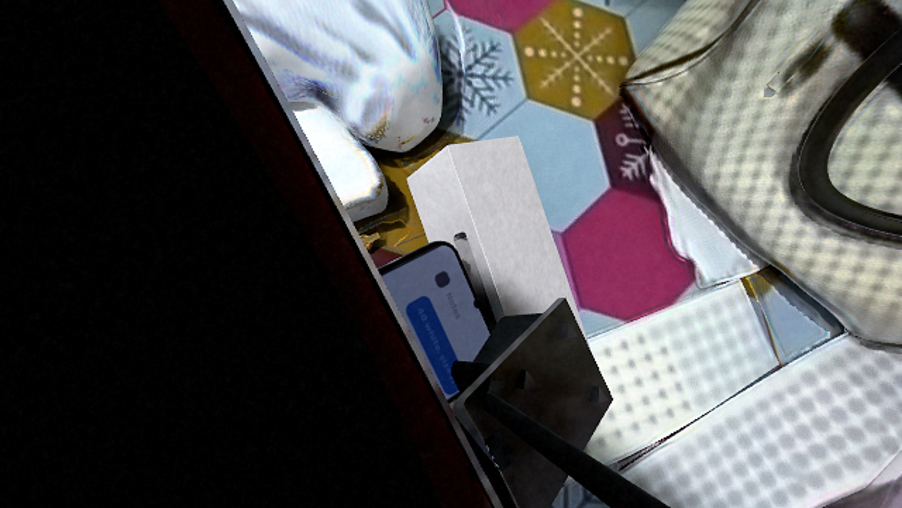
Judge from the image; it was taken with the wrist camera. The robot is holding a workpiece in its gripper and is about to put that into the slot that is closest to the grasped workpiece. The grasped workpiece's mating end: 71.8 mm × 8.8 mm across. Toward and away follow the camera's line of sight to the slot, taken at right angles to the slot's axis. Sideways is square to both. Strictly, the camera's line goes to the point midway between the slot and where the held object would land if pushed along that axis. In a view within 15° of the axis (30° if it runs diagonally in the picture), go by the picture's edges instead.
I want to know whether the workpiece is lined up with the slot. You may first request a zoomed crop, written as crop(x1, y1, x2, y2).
crop(300, 80, 620, 400)
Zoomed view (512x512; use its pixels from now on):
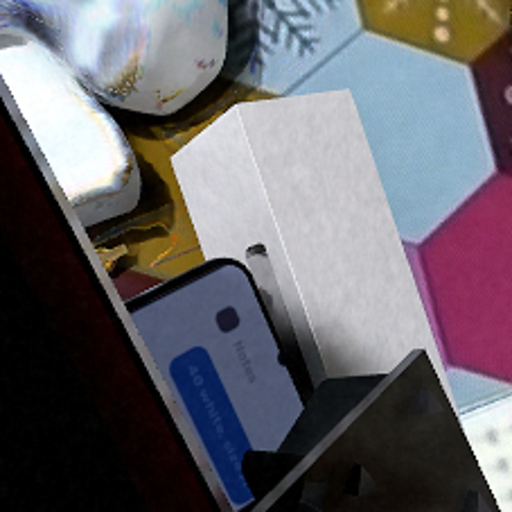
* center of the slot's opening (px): [290, 356]
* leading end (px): [283, 353]
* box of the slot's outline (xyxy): [246, 243, 336, 466]
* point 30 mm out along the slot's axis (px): [216, 395]
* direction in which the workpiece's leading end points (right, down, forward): [0.84, -0.43, 0.34]
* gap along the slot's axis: 6.3 mm
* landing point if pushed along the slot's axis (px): [298, 346]
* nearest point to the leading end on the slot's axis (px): [276, 363]

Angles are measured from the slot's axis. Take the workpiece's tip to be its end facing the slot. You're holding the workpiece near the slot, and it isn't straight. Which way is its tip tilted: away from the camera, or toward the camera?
toward

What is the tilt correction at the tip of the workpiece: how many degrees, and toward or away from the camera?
15° away from the camera

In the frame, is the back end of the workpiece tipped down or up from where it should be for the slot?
down

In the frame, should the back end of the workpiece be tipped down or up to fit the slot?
up

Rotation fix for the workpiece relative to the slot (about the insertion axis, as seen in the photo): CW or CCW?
CCW

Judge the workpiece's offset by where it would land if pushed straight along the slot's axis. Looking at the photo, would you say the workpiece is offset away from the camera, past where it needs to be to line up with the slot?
No
